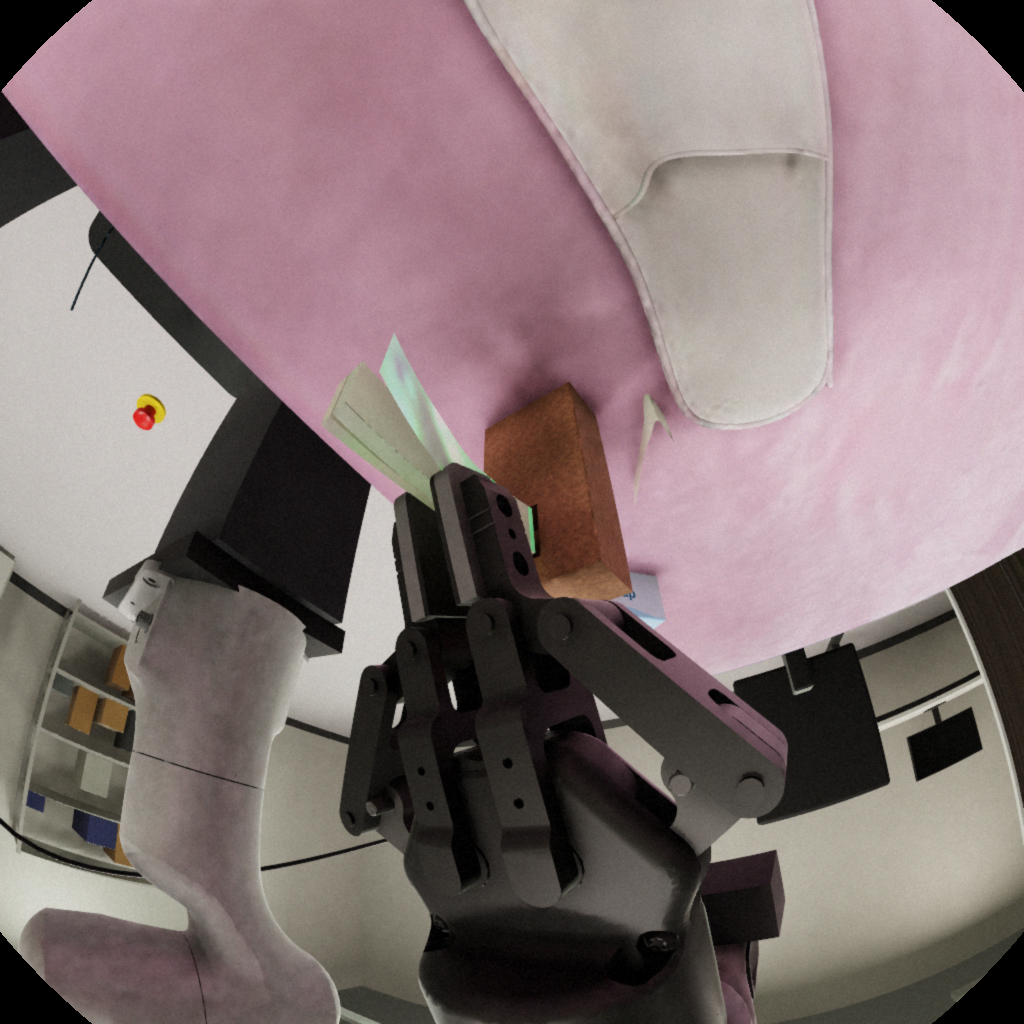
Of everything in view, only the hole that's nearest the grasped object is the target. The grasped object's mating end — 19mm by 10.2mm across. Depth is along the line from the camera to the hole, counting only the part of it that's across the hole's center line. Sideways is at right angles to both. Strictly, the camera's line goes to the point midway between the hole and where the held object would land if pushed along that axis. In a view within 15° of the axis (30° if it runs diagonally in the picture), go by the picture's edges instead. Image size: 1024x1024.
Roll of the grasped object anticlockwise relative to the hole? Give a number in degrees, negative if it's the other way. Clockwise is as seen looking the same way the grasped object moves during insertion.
2

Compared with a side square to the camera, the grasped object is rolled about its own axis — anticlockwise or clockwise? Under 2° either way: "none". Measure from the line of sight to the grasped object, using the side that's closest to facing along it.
clockwise

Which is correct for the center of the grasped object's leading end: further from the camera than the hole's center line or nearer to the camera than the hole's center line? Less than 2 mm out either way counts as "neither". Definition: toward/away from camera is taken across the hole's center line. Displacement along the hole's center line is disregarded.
nearer

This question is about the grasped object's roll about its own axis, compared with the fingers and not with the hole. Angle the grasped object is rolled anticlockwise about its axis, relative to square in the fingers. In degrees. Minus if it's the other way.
1

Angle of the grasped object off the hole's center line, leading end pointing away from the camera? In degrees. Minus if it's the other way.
-1

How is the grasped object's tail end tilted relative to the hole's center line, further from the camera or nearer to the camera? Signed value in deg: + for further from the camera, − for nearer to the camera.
1

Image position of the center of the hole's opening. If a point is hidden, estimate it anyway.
[522, 535]

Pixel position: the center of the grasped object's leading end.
[522, 535]

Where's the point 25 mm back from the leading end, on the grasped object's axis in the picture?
[473, 496]

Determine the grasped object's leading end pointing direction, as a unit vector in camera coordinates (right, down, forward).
[0.60, 0.51, 0.62]

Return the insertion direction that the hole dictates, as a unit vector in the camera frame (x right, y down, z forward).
[0.59, 0.50, 0.63]

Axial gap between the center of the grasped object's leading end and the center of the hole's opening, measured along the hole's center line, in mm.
2.8 mm

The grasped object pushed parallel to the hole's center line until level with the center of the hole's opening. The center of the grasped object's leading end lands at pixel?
[526, 539]

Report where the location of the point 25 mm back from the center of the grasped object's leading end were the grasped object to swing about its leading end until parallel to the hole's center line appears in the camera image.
[474, 496]
